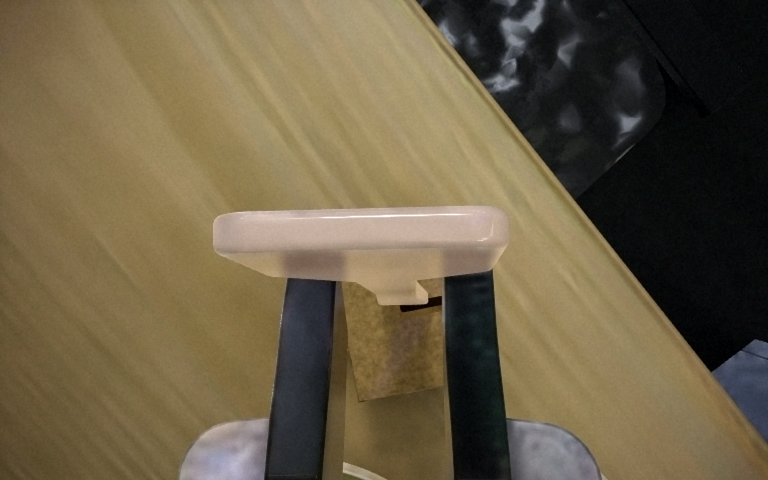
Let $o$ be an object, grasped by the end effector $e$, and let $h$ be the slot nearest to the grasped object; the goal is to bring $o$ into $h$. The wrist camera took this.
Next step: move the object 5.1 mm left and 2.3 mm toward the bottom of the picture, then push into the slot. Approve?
No. That move goes the wrong way. Swing the object's back end 6.2 degrees toward the bottom of the picture, pivoting on its leading end. Turn it 9.7 degrees counterclockwise, as seen from its back end. Shift the object 5.1 mm right and 2.3 mm toward the bottom of the picture. Then guide it straight in.

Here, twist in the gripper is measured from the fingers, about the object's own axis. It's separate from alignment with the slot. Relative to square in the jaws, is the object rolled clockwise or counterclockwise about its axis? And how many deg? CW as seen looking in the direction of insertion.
0.6 degrees counterclockwise
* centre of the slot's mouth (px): (424, 306)
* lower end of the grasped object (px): (403, 298)
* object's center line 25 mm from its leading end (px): (400, 294)
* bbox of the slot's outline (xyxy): [398, 295, 449, 318]
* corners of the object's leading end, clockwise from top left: (380, 292), (425, 291), (426, 304), (380, 305)
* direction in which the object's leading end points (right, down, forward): [0.04, 0.10, 0.99]

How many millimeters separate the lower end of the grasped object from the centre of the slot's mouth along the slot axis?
Can't tell exactly when looking along the axis: probably 0 to 16 mm. A side view would help.
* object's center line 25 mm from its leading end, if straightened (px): (402, 307)
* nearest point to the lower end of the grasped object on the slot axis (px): (424, 308)
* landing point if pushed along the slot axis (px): (403, 297)
